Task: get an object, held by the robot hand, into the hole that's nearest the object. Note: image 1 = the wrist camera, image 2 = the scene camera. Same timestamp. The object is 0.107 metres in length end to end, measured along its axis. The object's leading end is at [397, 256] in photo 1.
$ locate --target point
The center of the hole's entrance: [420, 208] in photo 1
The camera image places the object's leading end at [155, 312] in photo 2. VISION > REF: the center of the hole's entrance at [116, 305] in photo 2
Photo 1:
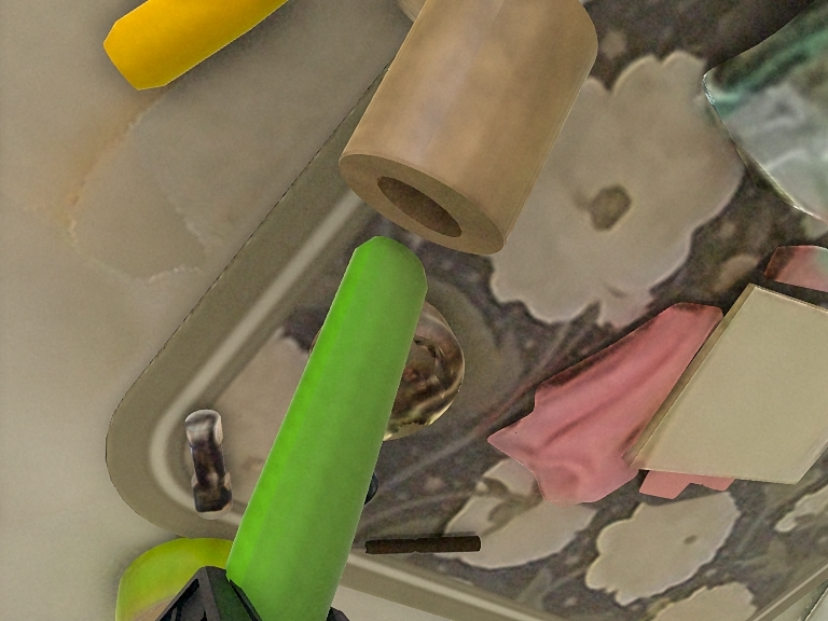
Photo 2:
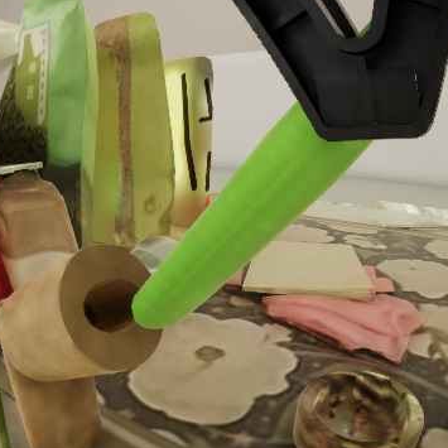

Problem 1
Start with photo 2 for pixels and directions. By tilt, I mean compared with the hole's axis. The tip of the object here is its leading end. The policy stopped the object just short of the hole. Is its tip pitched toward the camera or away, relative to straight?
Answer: Its tip is pitched away from the camera.
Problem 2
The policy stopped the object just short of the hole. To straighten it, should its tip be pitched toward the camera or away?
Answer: Its tip should be pitched toward the camera.
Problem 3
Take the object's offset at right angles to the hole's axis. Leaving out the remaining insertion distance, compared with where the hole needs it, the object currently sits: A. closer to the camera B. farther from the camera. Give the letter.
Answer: B
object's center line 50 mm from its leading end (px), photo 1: [291, 555]
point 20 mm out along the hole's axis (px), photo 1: [364, 315]
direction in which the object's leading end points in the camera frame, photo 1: [0.28, -0.85, 0.45]
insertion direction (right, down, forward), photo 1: [0.44, -0.88, 0.17]
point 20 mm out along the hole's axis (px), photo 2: [176, 282]
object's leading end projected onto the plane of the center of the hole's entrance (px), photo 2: [133, 318]
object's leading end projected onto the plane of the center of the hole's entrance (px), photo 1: [416, 218]
